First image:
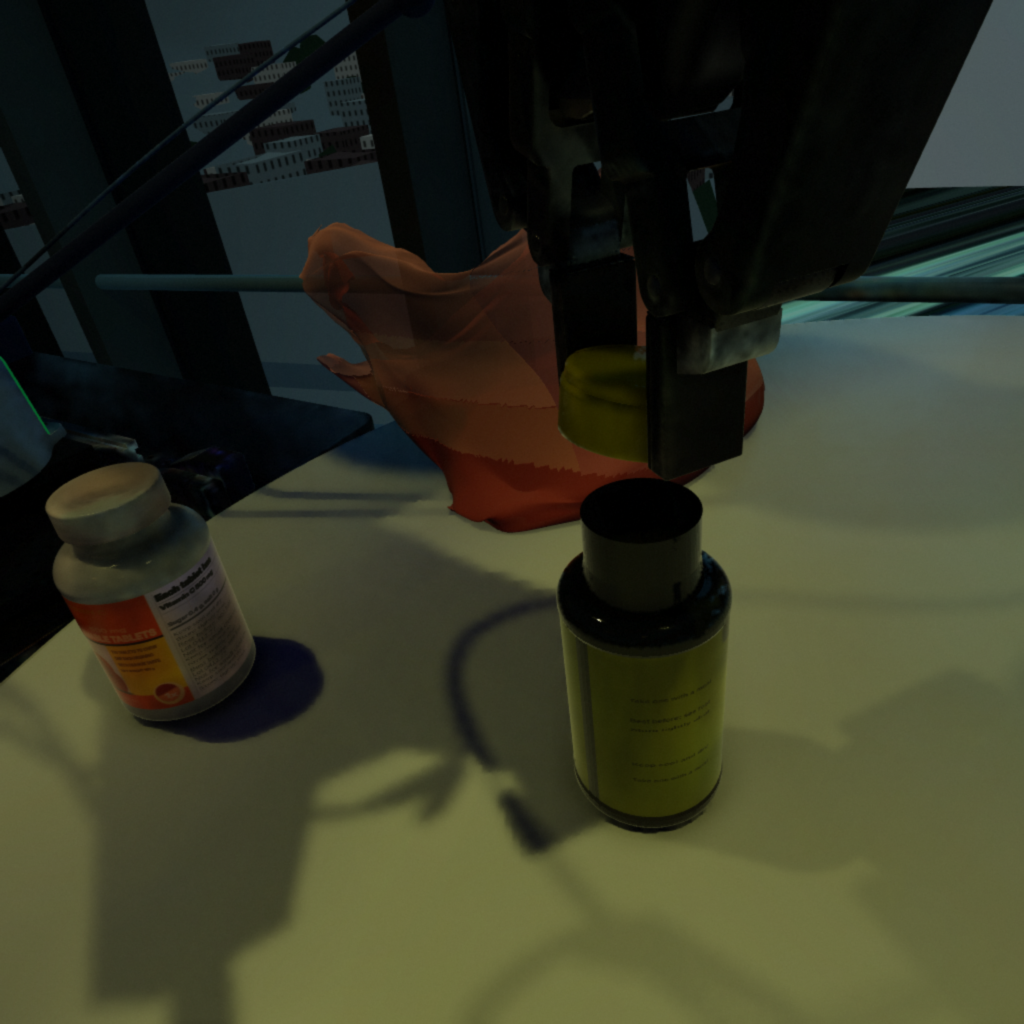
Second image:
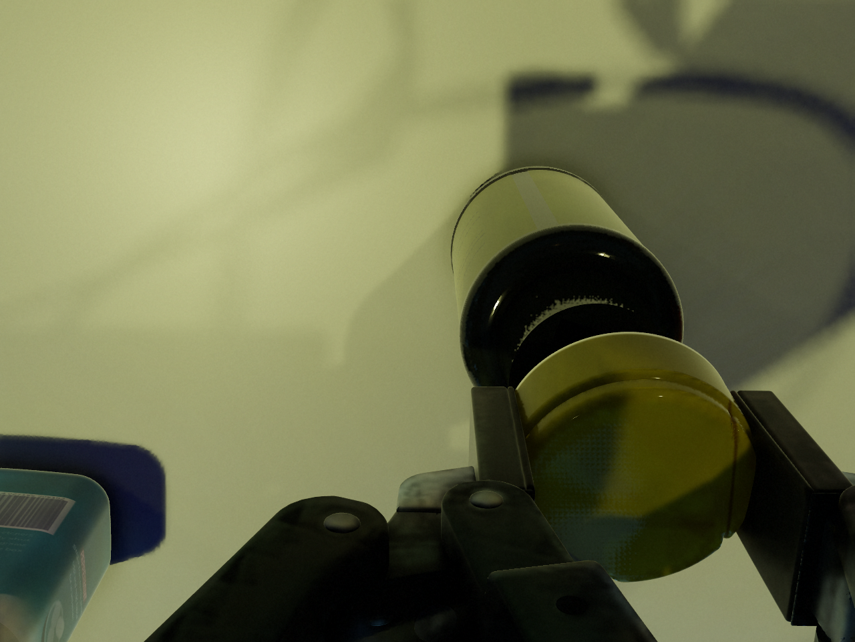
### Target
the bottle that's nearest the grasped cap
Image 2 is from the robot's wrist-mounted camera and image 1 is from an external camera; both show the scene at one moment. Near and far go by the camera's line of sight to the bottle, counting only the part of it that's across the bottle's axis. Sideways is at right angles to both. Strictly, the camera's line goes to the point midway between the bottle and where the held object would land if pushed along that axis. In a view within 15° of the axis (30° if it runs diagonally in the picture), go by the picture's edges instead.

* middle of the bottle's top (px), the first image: [640, 508]
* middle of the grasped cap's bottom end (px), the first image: [636, 431]
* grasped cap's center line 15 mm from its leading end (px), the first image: [644, 373]
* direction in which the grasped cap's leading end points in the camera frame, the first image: [-0.06, 0.88, 0.46]
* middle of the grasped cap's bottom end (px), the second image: [616, 431]
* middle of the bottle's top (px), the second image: [591, 382]
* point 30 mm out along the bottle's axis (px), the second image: [621, 450]
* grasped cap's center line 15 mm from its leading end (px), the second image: [633, 487]
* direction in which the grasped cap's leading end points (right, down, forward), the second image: [-0.01, -0.49, 0.87]
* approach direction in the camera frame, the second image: [0.00, -0.32, 0.95]
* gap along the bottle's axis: 23.2 mm
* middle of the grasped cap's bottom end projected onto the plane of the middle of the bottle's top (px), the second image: [593, 380]
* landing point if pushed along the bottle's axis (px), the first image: [638, 508]
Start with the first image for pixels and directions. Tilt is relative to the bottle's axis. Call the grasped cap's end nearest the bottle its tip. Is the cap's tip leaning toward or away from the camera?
It's leaning toward the camera.
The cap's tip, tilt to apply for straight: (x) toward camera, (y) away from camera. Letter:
y
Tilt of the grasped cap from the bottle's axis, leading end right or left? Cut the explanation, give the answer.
left
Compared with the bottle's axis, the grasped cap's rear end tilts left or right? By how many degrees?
right, 9°
